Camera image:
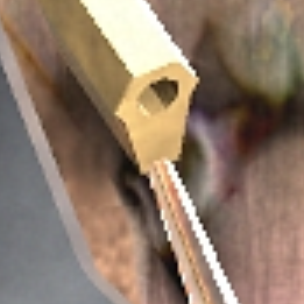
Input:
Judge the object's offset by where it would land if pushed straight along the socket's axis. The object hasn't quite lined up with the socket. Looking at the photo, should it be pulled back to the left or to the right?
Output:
It should be pulled back to the right.

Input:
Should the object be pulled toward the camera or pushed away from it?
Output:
pushed

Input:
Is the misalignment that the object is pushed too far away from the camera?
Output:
No

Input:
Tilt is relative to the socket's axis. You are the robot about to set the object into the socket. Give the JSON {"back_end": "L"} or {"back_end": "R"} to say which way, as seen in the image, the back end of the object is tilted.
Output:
{"back_end": "L"}

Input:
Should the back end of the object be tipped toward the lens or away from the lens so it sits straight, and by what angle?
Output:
Away from the lens, 8°

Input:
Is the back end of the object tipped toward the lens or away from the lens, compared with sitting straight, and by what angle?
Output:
Toward the lens, 8°

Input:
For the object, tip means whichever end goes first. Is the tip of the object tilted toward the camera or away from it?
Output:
away
